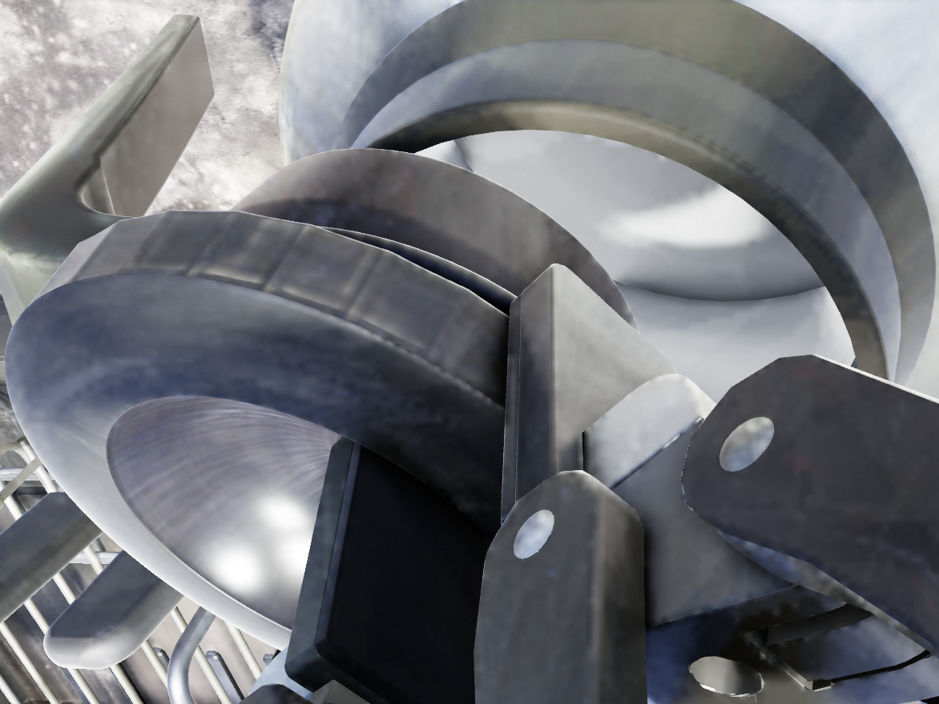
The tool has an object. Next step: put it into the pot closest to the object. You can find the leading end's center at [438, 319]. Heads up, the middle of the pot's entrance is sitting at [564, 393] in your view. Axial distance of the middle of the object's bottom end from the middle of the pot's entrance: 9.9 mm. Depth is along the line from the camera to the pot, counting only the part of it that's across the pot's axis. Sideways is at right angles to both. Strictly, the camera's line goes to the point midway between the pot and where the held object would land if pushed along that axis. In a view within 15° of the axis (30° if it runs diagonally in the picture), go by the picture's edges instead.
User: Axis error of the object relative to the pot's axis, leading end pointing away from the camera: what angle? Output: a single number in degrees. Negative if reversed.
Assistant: -13

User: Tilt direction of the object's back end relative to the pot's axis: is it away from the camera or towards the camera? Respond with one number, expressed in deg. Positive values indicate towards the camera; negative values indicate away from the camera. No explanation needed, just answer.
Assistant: -13

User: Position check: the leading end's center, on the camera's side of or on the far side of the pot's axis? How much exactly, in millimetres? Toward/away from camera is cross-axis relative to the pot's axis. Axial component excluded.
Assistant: 10.6 mm to the camera's side

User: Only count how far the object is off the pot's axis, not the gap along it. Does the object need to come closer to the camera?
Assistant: No.

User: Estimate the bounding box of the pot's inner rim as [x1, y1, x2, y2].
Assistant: [301, 131, 862, 591]

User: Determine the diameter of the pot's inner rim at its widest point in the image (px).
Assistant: 576

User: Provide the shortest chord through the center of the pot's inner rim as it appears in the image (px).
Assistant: 441

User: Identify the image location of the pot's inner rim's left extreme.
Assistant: [306, 267]

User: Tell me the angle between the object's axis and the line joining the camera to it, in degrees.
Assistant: 53

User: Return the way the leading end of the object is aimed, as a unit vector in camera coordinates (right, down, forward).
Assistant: [0.34, -0.74, 0.58]

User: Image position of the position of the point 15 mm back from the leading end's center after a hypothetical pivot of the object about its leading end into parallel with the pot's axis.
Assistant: [403, 379]

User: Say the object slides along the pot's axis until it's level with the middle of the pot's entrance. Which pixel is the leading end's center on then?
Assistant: [459, 284]

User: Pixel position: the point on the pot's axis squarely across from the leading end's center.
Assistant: [549, 431]

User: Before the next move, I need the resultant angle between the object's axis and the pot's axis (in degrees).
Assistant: 13
